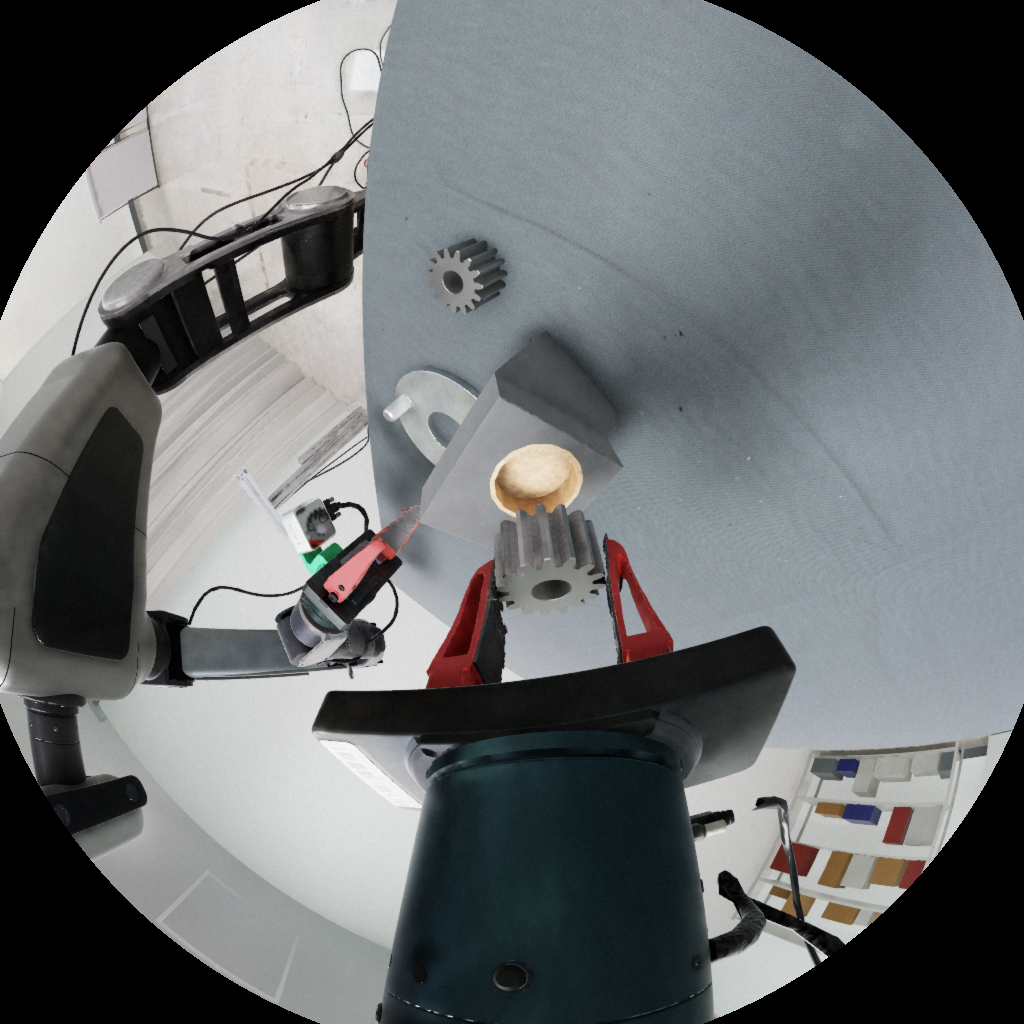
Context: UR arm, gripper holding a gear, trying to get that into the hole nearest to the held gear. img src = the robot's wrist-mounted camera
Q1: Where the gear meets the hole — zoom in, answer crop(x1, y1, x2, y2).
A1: crop(340, 390, 640, 690)
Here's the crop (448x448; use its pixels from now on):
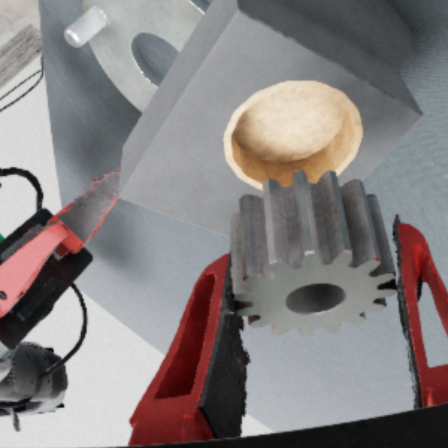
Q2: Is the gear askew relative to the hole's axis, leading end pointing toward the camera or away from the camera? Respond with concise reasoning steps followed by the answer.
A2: If it were straight, the gear would be seen about 47° from end-on
It's seen about 52° from end-on
Its back end leans 52 - 47 = 5° away from the camera, so its leading end points toward the camera
So: toward
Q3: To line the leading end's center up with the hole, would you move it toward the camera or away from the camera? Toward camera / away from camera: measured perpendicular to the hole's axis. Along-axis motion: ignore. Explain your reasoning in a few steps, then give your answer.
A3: Leading end at (305, 220), hole at (294, 140)
Gap along the axis ≈ 45.3 mm
Pushed straight in, it lands at (281, 125)
Its miss has a component of 17.8 px toward the camera
Scale that way ≈ 2.29 px/mm
Offset = 17.8 / 2.29 = 7.8 mm
So: away
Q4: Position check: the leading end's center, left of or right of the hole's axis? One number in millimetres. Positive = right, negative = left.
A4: -3.0
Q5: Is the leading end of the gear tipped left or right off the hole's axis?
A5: right
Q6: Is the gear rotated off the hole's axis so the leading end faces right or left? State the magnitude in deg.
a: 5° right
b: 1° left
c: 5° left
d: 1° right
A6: a
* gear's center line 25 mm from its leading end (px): (315, 297)
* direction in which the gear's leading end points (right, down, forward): [-0.05, -0.74, 0.67]
